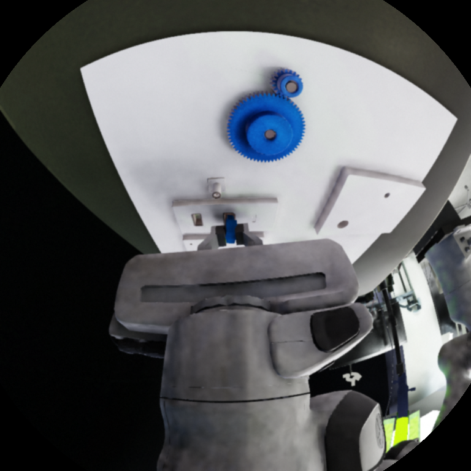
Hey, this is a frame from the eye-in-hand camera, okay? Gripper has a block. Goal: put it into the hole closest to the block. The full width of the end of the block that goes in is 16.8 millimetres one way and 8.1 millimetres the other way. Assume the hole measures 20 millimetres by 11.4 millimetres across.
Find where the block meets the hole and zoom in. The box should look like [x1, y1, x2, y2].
[180, 190, 280, 290]
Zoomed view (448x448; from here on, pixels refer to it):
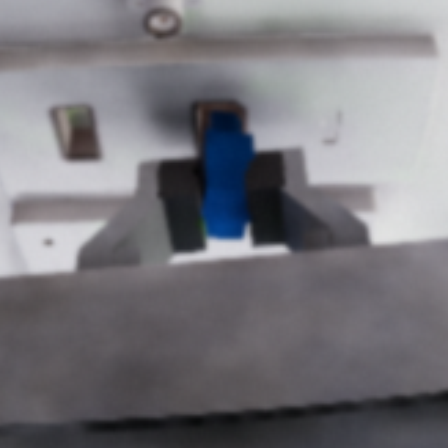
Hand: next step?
Turn the block 11 degrees counterclockwise, as seen from its rear end. Then guide it straight in.
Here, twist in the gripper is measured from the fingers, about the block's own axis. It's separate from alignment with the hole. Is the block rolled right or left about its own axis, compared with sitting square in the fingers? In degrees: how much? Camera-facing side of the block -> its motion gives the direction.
15 degrees right
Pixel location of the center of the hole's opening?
x=220, y=129
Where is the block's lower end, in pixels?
x=220, y=132
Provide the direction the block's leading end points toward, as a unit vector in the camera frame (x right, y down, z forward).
[-0.06, -0.82, 0.57]
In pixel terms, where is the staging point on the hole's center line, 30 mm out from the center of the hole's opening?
x=223, y=227
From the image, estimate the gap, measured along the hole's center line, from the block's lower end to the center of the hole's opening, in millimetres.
0.5
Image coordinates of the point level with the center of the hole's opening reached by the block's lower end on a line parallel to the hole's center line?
x=220, y=131
